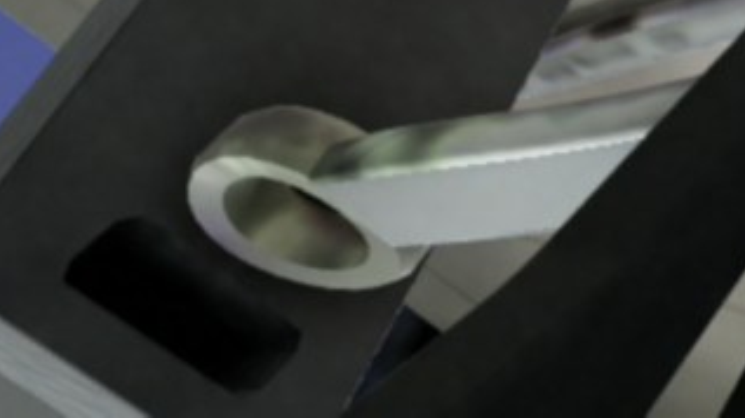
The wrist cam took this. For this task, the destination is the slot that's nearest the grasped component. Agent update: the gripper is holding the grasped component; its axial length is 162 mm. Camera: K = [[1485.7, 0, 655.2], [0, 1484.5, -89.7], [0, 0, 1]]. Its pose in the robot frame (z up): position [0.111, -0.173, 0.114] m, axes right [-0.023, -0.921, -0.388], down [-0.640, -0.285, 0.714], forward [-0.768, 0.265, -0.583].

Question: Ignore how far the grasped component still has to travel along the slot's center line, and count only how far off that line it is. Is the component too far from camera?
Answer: Yes
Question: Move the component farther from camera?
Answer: No
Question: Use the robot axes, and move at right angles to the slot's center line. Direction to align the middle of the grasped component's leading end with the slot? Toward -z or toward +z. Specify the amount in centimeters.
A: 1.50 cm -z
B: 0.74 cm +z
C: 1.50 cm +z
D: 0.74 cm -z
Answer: B
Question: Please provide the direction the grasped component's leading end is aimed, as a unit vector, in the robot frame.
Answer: [-0.52, 0.82, 0.22]
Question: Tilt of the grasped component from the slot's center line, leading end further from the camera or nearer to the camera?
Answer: Nearer
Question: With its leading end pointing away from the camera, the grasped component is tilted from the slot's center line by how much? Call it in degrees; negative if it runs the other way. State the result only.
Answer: -17.5
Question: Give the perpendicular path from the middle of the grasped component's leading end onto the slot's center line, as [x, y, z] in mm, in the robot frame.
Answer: [-2.9, -2.8, 7.4]
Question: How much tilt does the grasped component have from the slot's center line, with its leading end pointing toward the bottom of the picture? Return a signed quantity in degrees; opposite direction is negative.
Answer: 0.9
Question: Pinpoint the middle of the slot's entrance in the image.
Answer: x=190, y=305
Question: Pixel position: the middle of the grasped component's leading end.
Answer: x=230, y=215
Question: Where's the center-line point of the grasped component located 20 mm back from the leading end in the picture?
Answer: x=377, y=182
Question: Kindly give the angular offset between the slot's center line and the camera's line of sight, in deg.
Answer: 23.2
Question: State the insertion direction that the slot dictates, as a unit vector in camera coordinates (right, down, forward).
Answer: [-0.64, 0.25, 0.73]
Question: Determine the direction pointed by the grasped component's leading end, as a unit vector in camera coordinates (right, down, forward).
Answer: [-0.83, 0.25, 0.49]
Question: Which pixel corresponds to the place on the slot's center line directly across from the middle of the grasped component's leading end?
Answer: x=220, y=301
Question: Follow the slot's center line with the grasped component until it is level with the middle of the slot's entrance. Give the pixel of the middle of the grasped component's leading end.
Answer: x=200, y=221
